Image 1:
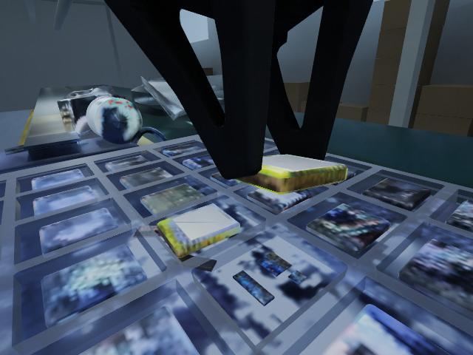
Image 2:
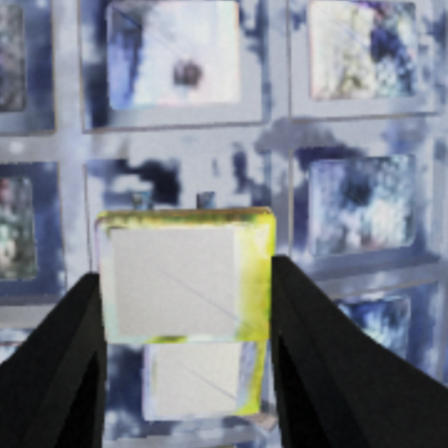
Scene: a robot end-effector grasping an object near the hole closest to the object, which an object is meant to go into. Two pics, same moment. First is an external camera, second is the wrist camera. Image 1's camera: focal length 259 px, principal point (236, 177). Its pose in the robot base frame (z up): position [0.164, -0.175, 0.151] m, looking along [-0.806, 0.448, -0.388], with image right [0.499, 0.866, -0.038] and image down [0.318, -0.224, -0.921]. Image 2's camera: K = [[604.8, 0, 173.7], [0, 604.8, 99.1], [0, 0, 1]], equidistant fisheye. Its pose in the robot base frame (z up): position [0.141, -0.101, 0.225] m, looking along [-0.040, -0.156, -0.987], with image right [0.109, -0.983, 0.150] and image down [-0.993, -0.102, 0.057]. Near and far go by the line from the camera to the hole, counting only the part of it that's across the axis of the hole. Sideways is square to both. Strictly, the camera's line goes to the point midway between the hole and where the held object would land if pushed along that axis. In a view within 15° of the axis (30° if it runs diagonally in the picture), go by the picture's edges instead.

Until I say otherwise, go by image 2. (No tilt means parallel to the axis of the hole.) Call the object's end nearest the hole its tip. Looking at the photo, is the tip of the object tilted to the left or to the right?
To the right.
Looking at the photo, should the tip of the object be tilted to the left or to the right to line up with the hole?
To the left.
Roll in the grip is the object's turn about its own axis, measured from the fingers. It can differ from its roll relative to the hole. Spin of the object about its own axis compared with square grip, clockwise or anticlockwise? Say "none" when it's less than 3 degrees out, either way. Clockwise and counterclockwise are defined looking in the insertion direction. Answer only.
none
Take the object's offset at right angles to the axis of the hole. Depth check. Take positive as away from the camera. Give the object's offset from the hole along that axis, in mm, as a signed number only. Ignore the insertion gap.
-3.2
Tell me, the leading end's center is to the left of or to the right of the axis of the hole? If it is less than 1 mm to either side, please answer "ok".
Left
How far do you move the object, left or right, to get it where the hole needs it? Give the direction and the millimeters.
3.9 mm right
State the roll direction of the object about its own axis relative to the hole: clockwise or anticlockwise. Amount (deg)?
0 degrees
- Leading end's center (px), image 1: (283, 178)
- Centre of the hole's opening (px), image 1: (269, 268)
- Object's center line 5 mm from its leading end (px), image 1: (285, 163)
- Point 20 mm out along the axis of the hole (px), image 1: (269, 222)
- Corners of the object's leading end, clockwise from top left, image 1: (219, 175), (286, 167), (348, 181), (280, 196)
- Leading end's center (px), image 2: (185, 272)
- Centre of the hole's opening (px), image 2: (181, 228)
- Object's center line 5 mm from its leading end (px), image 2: (185, 284)
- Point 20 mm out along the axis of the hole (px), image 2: (196, 252)
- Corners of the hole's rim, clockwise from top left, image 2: (82, 159), (271, 149), (271, 287), (91, 303)
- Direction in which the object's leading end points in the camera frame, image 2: [0.02, -0.14, 0.99]
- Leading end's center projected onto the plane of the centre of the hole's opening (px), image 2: (161, 225)
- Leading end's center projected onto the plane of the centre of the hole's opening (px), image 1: (280, 264)
